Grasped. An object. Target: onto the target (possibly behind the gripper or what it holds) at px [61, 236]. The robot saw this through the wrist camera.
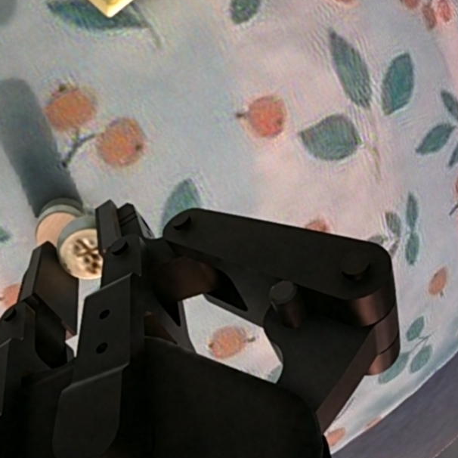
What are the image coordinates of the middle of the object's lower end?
(87, 241)

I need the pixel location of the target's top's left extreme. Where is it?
(34, 233)

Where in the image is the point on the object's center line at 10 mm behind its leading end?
(88, 254)

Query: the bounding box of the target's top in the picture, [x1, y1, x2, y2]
[34, 210, 87, 260]

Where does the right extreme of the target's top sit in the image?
(87, 238)

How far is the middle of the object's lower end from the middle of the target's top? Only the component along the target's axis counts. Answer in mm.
16.1 mm

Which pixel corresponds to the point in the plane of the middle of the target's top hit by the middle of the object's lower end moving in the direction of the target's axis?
(87, 229)

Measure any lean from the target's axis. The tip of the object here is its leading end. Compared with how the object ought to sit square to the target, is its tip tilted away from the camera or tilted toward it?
Toward it

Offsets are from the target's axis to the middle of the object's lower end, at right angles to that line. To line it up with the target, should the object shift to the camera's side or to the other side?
the other side

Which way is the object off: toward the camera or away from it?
Toward the camera, 4.4 mm.
